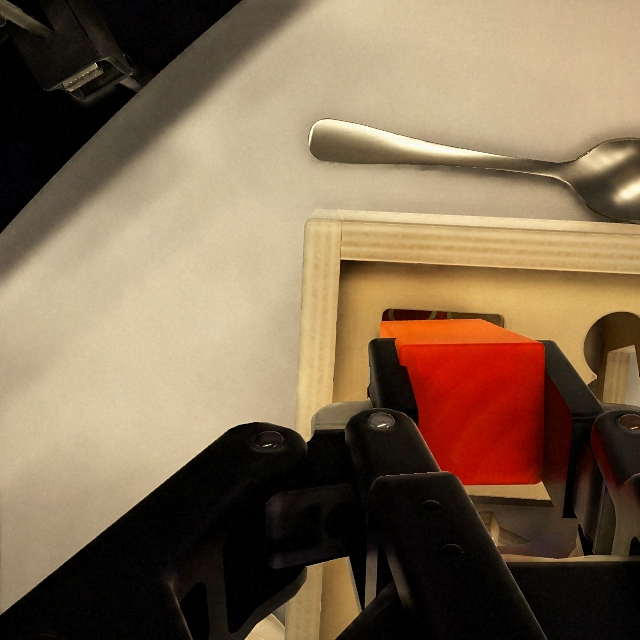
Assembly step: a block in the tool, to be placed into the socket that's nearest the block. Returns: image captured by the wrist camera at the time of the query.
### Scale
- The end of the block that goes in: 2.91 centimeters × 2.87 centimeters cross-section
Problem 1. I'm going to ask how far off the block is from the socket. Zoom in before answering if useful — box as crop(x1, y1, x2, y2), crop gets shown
crop(300, 200, 610, 510)
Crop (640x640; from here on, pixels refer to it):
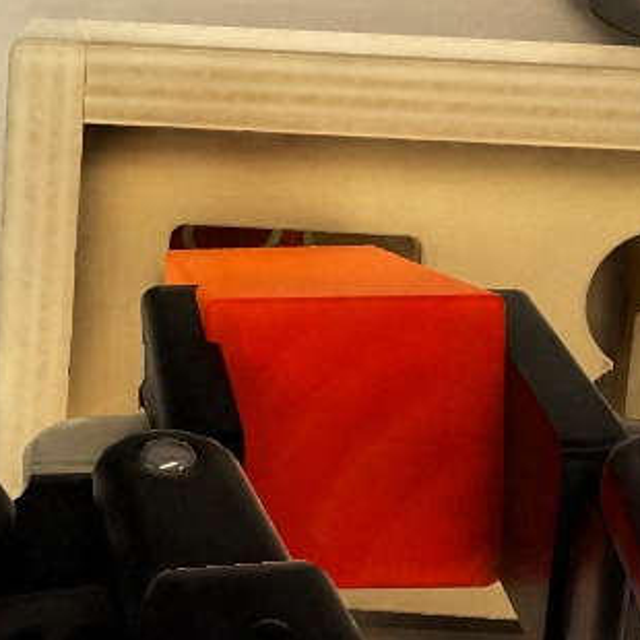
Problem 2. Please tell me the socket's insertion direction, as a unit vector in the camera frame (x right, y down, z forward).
[0.01, -0.16, 0.99]
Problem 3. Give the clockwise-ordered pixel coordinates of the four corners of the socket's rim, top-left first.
(170, 223), (423, 236), (400, 481), (154, 468)
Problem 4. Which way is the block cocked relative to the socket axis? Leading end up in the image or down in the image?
down
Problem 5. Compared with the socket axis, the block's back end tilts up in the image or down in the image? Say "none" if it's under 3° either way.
up
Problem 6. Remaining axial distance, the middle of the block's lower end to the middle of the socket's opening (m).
0.0065 m
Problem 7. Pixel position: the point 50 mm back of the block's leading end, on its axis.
(338, 423)
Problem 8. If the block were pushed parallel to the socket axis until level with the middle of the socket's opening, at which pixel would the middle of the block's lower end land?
(266, 342)
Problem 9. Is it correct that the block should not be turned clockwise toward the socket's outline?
No
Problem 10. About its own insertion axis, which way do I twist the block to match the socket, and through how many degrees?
Clockwise, through 5 degrees.
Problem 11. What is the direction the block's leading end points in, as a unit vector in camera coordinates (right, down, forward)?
[0.01, -0.08, 1.00]
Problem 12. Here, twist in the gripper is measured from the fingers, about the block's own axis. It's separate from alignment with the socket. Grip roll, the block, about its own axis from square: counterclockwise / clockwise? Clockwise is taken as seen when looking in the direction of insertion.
counterclockwise
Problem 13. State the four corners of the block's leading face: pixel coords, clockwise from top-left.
(163, 249), (377, 242), (381, 456), (169, 462)
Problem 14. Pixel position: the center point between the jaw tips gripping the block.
(323, 365)
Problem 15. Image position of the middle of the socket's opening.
(287, 354)
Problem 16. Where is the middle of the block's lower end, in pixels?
(272, 353)
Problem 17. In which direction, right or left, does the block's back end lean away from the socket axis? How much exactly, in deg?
0°
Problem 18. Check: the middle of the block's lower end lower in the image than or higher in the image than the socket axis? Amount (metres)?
higher, 0.0016 m
